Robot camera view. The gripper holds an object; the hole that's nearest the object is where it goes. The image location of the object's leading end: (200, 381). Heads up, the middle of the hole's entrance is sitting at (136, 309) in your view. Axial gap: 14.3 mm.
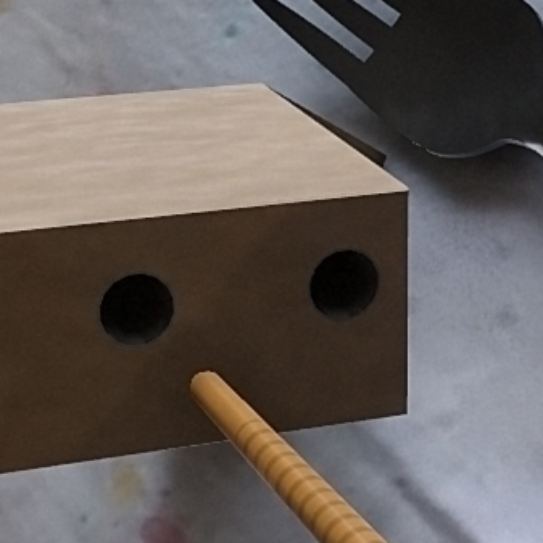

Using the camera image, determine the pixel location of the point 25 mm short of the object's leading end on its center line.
(296, 484)

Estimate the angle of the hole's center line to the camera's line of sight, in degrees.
23°

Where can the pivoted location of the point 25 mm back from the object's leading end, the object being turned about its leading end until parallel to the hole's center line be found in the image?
(269, 472)

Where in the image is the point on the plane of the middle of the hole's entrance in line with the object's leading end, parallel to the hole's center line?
(167, 338)

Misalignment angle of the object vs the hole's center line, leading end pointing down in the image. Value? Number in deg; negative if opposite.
-4

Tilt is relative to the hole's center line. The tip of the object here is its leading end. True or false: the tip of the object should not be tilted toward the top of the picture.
True

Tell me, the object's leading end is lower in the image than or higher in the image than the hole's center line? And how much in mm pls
Lower, 3.9 mm

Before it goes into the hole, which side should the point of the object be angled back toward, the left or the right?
It should be angled back toward the right.

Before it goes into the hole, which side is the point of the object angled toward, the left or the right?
It's angled toward the left.
